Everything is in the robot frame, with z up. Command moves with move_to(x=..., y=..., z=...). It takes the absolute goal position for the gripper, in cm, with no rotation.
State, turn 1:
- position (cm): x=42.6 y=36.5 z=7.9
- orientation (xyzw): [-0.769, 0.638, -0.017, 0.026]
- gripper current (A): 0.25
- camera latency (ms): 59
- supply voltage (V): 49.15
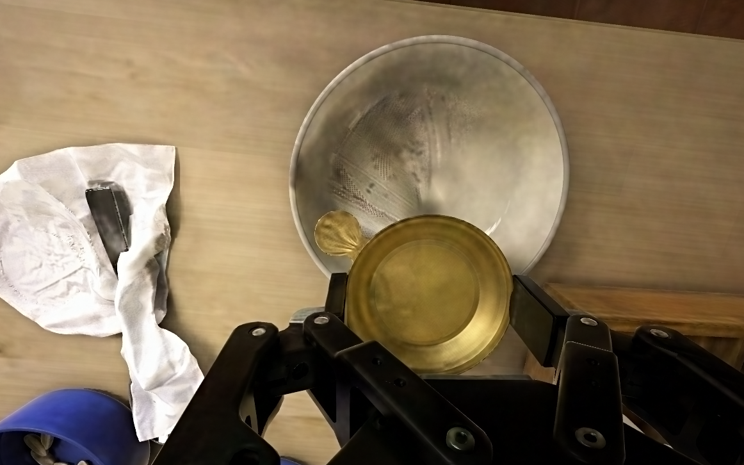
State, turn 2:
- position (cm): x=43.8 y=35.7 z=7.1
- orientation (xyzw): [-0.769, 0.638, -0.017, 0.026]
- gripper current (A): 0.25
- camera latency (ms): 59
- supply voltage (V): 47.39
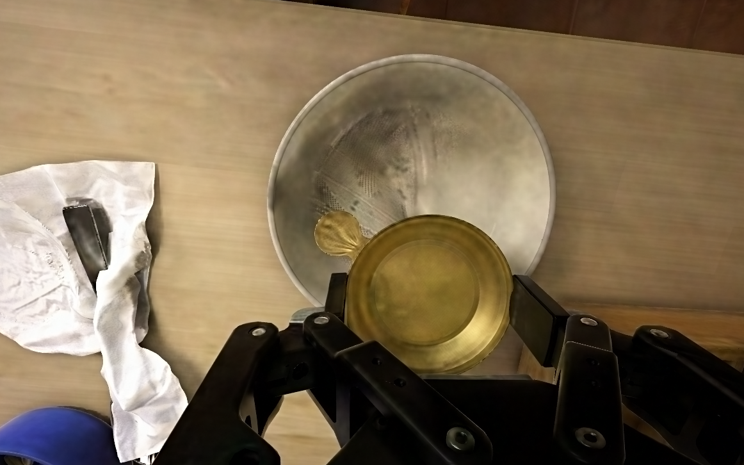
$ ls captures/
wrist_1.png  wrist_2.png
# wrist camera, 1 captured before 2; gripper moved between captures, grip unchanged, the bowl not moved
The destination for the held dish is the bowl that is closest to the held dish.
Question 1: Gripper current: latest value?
0.25 A

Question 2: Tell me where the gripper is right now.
x=43.8 y=35.7 z=7.1

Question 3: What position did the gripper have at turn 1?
x=42.6 y=36.5 z=7.9
